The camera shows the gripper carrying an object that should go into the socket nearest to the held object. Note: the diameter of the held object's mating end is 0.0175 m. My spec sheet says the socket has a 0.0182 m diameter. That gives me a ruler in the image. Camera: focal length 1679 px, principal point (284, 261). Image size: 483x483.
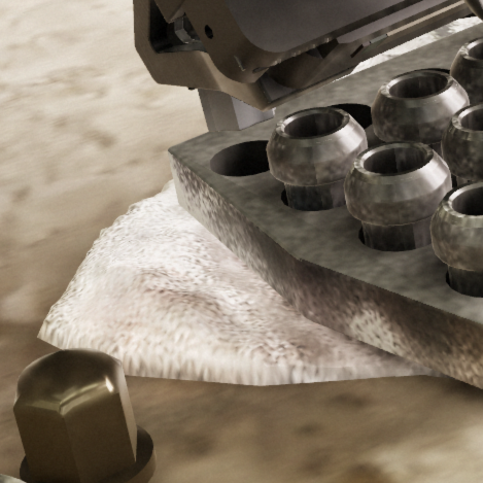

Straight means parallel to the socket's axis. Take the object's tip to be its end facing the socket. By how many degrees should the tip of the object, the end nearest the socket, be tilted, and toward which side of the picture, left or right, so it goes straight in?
4° to the left
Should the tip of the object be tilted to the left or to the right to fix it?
The tip should be tilted to the left.
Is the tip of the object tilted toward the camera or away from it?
toward
